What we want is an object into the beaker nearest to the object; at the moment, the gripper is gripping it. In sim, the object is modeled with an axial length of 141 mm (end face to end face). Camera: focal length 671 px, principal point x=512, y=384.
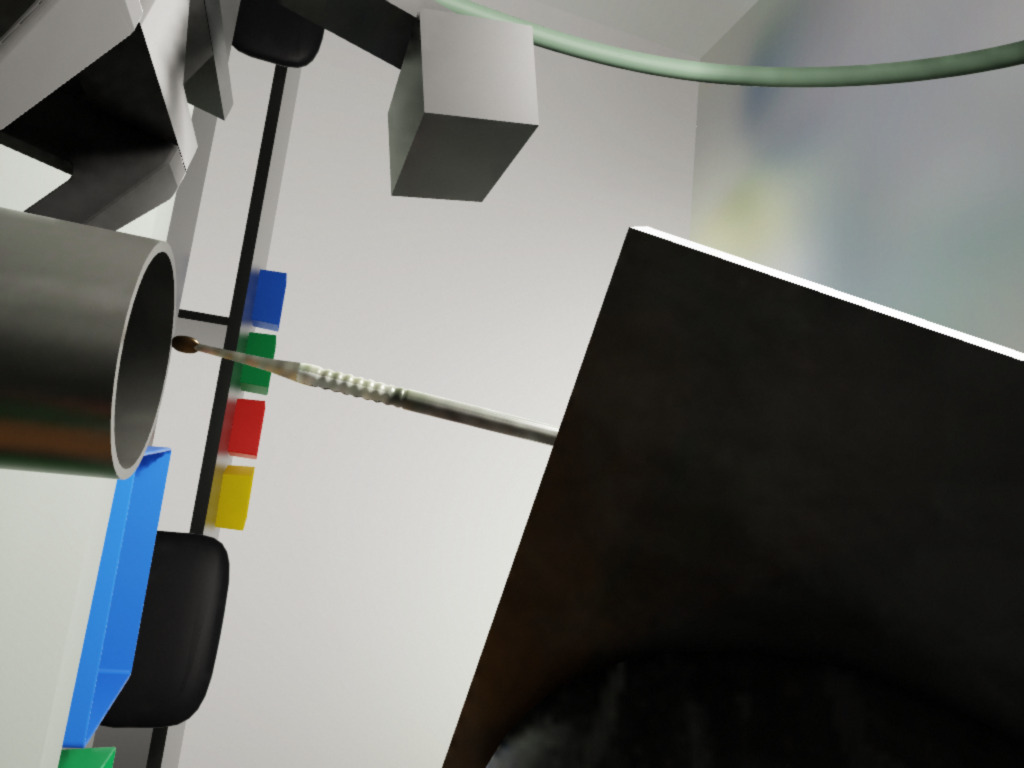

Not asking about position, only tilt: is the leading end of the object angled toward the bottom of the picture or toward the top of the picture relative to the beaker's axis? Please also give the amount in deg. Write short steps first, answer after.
Leading end at x=172, y=341
50 mm back along its center line: x=426, y=405
If it were straight, that would be at x=427, y=381
The difference has a component of 23.1 px toward the bottom of the picture
At about 4.82 px/mm, that's 23.1 / 4.82 = 4.8 mm
Its rear end leans asin(4.8 / 50) = 6° that way, so its leading end points toward the top of the picture
=> 6° up

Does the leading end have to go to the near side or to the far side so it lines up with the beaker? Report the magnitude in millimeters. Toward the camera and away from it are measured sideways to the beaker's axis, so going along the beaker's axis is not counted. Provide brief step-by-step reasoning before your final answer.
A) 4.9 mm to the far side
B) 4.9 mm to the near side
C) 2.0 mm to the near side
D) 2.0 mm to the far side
Leading end at x=172, y=341, beaker at x=147, y=360
Gap along the axis ≈ 4.0 mm
Pushed straight in, it lands at x=149, y=337
Its miss has a component of 2.2 px to the near side
Scale that way ≈ 1.12 px/mm
Offset = 2.2 / 1.12 = 2.0 mm
=> D

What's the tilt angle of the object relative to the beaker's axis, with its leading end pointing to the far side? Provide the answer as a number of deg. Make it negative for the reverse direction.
10
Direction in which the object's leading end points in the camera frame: [-0.96, -0.25, -0.12]
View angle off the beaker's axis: 79°
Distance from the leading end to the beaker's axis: 4.7 mm
